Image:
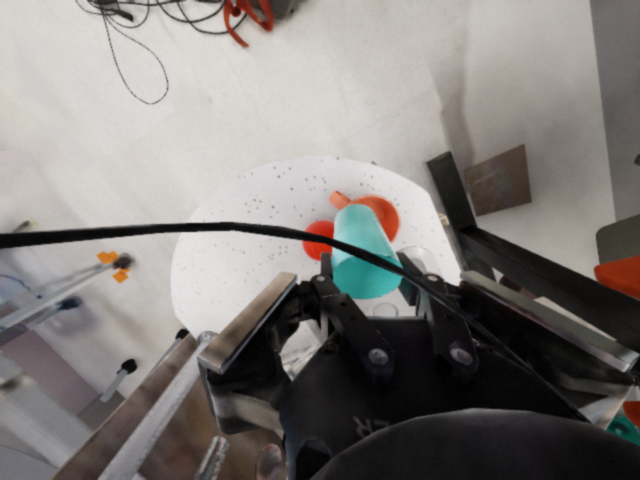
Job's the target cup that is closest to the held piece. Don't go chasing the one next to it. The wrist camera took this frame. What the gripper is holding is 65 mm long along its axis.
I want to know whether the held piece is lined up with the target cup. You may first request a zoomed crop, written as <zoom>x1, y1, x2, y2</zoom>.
<zoom>240, 150, 400, 310</zoom>
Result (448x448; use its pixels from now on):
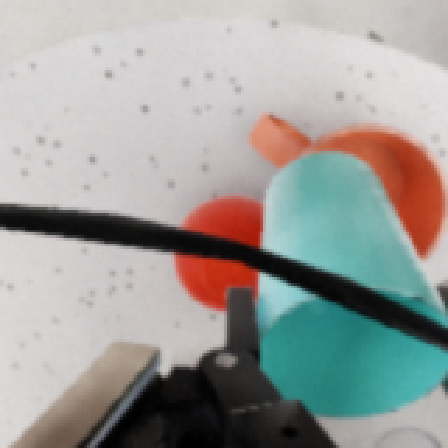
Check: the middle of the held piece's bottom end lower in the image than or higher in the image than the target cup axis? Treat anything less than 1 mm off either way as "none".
Higher
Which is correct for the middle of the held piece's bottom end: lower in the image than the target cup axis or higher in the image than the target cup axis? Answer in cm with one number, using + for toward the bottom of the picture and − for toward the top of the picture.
-0.7
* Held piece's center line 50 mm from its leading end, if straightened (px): [332, 250]
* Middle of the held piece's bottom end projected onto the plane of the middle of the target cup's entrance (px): [321, 188]
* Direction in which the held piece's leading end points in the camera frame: [0.02, -0.65, 0.76]
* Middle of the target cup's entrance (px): [363, 210]
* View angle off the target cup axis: 17°
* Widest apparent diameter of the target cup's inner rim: 162 px
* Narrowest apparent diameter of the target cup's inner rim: 149 px
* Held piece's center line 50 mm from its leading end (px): [344, 314]
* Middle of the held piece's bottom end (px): [323, 199]
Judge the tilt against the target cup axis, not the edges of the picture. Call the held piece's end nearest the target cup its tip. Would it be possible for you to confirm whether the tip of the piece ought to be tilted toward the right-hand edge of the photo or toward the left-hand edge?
It ought to be tilted toward the right-hand edge.
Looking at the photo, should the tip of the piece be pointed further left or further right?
It should be pointed further right.
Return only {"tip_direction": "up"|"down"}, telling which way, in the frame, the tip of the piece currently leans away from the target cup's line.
{"tip_direction": "up"}
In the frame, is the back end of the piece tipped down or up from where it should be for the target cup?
down
